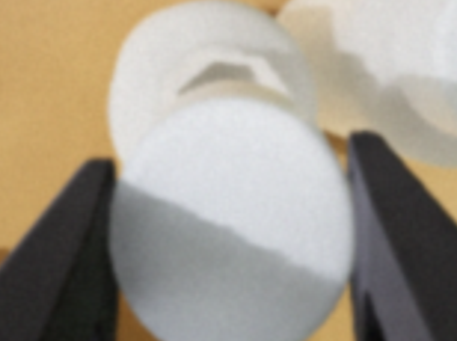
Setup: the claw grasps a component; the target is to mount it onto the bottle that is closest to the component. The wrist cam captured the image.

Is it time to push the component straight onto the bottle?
No. Swing the component's tail end 6° right, pivoting on its leading end. Shift the component 2.1 mm right and 5.5 mm up in the image. Then push it straight on.
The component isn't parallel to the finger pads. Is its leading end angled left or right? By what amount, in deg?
0°
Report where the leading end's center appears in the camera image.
(233, 190)
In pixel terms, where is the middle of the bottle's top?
(230, 120)
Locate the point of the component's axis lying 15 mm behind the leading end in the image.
(233, 214)
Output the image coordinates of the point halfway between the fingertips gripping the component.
(232, 190)
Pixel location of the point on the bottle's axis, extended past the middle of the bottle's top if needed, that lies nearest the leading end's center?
(250, 141)
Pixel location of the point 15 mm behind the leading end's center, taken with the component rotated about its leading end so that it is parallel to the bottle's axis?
(247, 213)
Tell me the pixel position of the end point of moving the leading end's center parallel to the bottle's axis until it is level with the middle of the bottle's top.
(215, 161)
